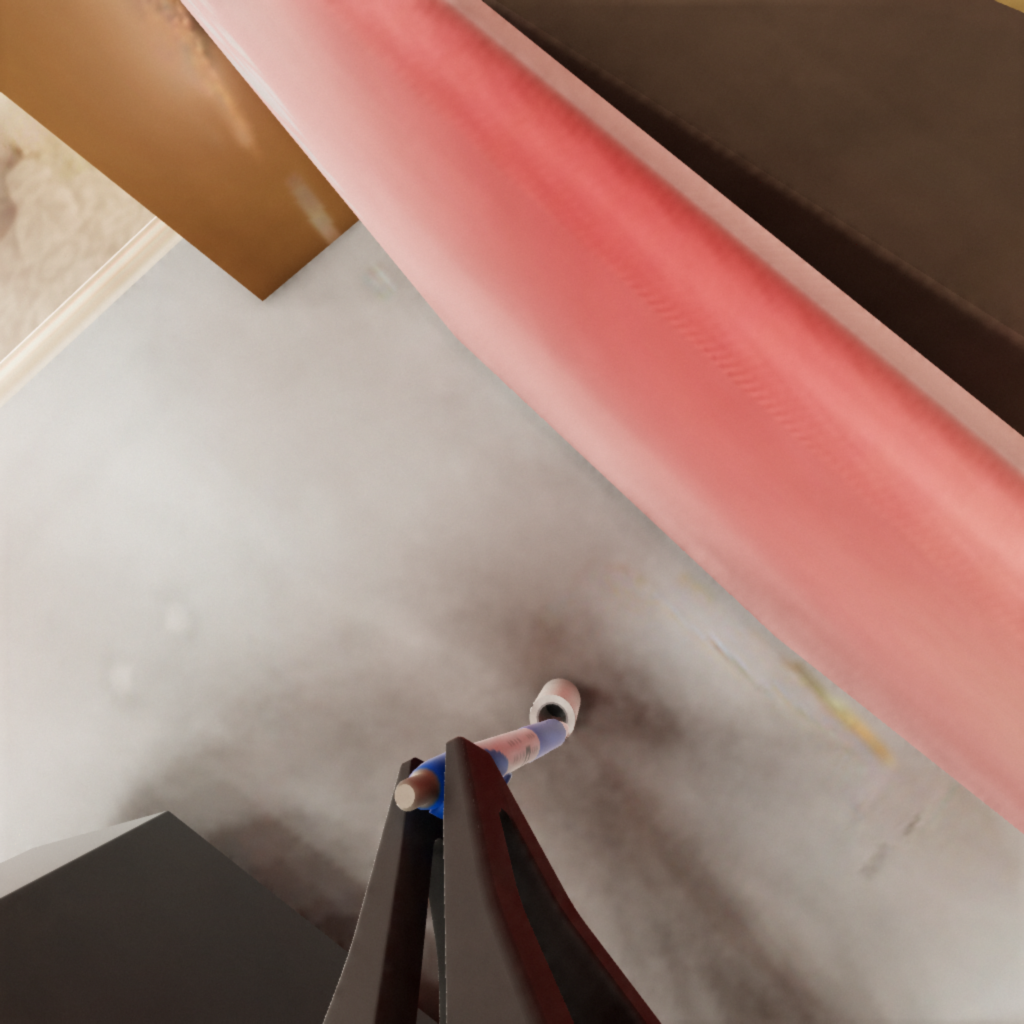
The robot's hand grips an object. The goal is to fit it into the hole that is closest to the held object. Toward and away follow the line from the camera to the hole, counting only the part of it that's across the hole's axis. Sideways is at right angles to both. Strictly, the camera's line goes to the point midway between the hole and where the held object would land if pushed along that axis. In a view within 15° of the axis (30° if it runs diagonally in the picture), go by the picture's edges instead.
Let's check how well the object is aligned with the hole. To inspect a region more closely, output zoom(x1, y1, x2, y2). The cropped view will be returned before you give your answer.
zoom(520, 690, 620, 790)
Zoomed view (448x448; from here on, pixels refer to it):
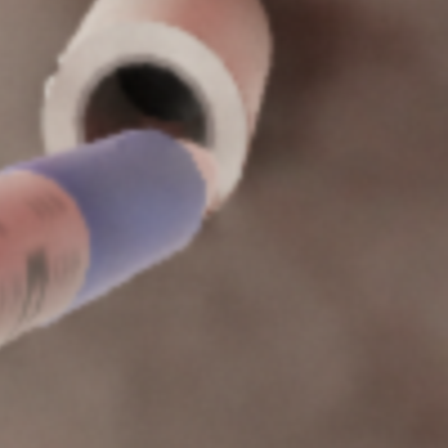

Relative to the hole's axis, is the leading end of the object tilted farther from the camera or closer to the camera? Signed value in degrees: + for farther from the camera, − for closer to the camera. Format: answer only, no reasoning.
7

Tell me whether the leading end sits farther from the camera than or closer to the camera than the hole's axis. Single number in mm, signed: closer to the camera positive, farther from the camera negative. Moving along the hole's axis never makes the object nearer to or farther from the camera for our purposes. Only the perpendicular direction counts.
5.4

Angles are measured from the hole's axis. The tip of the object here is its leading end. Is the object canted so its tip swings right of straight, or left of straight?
Right

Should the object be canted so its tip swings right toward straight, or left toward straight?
Left
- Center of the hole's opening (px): (144, 127)
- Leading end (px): (197, 172)
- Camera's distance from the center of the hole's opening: 26.2 cm
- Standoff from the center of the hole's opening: 25.6 mm
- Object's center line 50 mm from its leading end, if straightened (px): (136, 367)
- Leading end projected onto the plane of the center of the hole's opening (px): (218, 102)
